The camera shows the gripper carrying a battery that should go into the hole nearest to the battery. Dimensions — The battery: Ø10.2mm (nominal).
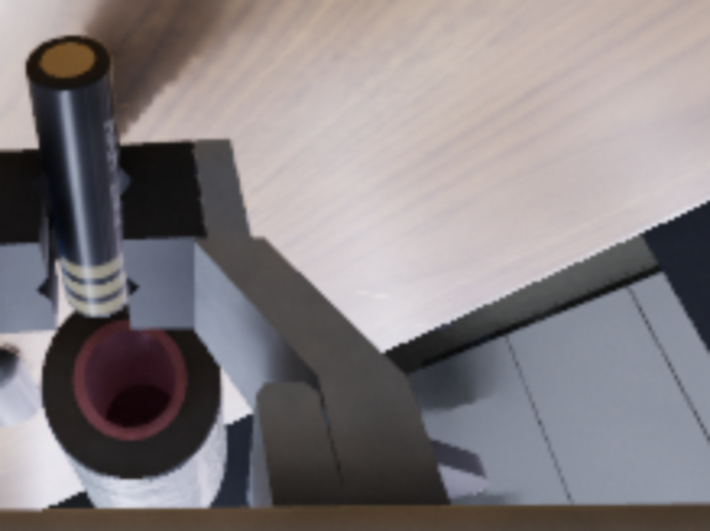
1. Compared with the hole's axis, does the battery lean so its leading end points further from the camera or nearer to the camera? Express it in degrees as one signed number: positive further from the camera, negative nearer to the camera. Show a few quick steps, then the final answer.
Leading end at [98, 292]
30 mm back along its center line: [79, 148]
If it were straight, that would be at [66, 185]
The difference has a component of 34.1 px further from the camera
At about 6.78 px/mm, that's 34.1 / 6.78 = 5.0 mm
Its rear end leans asin(5.0 / 30) = 10° that way, so its leading end points nearer to the camera
Answer: -10

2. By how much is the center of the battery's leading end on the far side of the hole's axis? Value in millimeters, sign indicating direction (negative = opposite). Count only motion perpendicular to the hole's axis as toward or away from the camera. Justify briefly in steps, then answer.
Leading end at [98, 292], hole at [129, 376]
Gap along the axis ≈ 18.6 mm
Pushed straight in, it lands at [113, 340]
Its miss has a component of 39.5 px further from the camera
Scale that way ≈ 6.3 px/mm
Offset = 39.5 / 6.3 = 6.3 mm
Answer: +6.3

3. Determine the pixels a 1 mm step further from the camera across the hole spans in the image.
6.5
